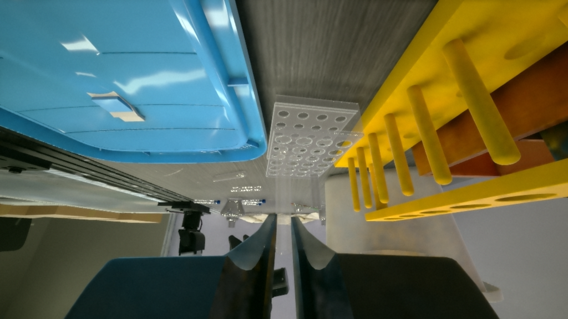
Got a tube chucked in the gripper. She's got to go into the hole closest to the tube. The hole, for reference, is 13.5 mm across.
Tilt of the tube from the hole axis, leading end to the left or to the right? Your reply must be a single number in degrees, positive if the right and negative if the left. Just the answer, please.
-1

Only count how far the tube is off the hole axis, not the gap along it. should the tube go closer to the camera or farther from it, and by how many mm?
farther from the camera, 6.5 mm

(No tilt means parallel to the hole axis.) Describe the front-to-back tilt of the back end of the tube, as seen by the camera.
Leaning away from the camera

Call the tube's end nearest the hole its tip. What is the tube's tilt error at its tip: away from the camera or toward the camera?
The tip is off by 12° toward the camera.

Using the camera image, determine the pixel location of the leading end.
[283, 149]

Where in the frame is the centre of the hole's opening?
[283, 140]

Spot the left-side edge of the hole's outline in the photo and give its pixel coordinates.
[275, 140]

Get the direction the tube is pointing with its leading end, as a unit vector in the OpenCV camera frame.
[-0.01, -0.98, 0.18]

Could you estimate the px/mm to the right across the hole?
1.1

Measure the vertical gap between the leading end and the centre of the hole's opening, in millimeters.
12.1 mm

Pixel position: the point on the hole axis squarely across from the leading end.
[283, 152]

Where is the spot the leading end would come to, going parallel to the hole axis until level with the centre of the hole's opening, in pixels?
[283, 136]

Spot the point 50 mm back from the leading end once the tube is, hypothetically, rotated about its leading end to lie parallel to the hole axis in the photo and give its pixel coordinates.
[282, 212]
